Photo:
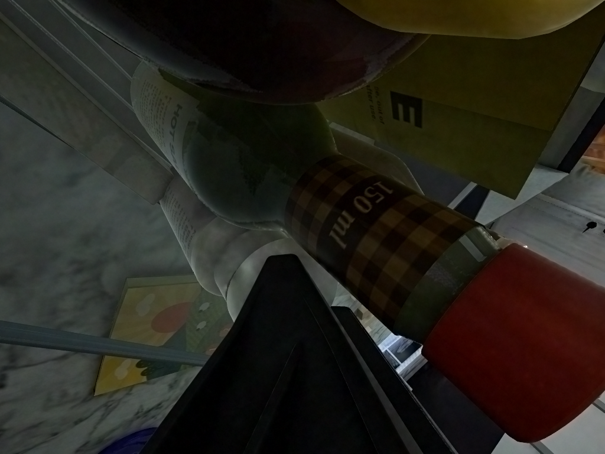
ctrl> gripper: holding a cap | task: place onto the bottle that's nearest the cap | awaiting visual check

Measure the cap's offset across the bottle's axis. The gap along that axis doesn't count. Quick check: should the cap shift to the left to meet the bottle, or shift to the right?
It should shift to the left.
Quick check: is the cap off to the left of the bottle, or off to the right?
It's off to the right.
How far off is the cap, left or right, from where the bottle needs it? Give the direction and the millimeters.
2 mm right
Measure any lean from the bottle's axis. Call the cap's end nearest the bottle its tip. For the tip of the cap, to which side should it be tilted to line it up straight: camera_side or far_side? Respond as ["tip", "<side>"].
["tip", "camera_side"]
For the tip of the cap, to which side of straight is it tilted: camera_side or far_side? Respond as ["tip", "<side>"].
["tip", "far_side"]
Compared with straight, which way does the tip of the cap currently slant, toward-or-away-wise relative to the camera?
Away from the camera
